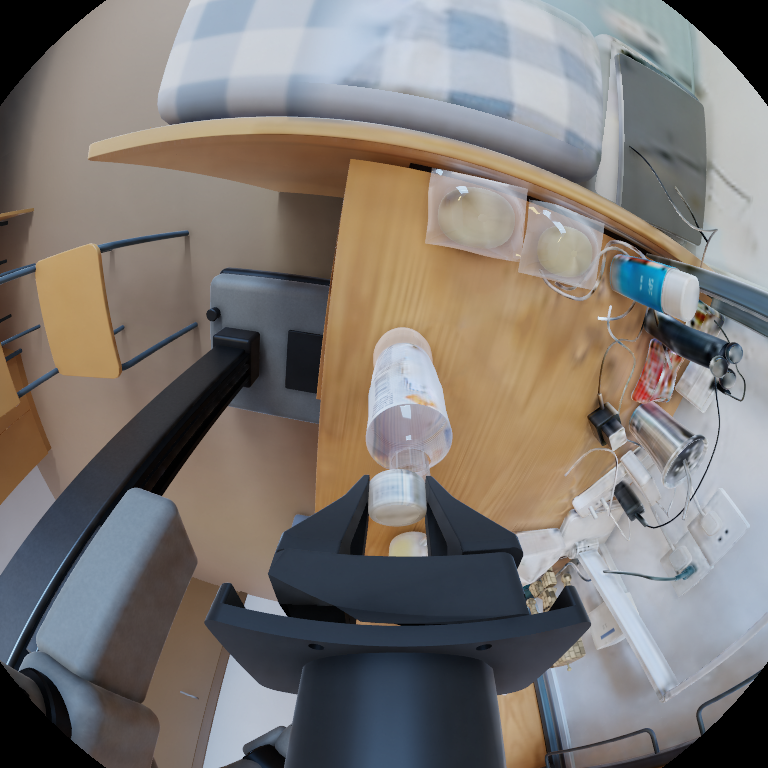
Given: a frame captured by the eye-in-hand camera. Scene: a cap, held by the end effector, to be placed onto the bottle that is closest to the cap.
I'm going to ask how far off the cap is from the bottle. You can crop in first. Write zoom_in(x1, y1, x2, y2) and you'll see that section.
zoom_in(320, 380, 460, 520)
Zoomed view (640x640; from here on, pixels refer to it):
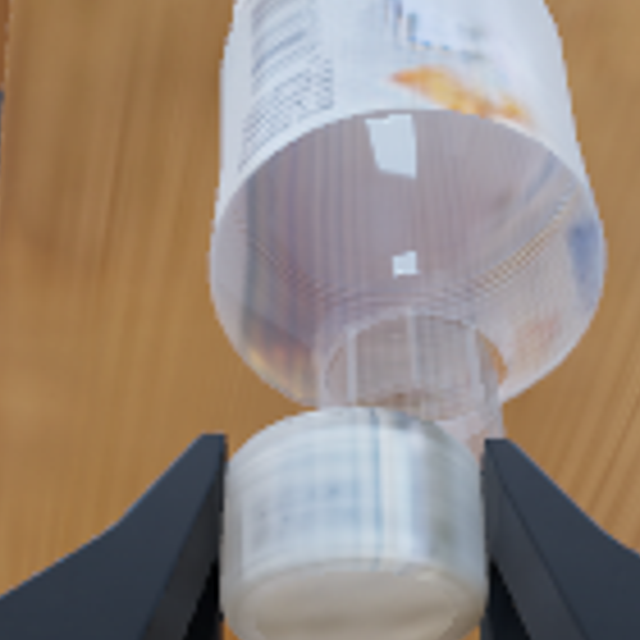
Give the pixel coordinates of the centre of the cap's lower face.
(351, 471)
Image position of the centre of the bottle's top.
(412, 450)
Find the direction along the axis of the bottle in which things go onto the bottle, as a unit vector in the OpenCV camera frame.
[0.02, -0.46, 0.89]
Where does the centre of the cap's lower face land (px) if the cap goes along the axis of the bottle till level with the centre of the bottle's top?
(349, 379)
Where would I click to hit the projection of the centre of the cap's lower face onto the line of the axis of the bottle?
(418, 542)
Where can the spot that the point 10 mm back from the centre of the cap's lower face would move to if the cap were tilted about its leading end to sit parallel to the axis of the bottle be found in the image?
(352, 534)
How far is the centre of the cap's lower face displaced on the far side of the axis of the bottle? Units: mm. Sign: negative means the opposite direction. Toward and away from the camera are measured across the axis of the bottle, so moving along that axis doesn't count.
-12.7
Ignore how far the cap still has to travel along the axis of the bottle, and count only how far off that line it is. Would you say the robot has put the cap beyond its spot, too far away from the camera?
No
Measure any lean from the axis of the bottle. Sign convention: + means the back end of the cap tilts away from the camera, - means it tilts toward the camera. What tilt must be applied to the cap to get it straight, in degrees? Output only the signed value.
-12.1
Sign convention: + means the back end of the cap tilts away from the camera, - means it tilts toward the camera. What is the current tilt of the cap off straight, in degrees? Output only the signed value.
+12.1
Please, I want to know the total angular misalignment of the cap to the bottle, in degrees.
12.1
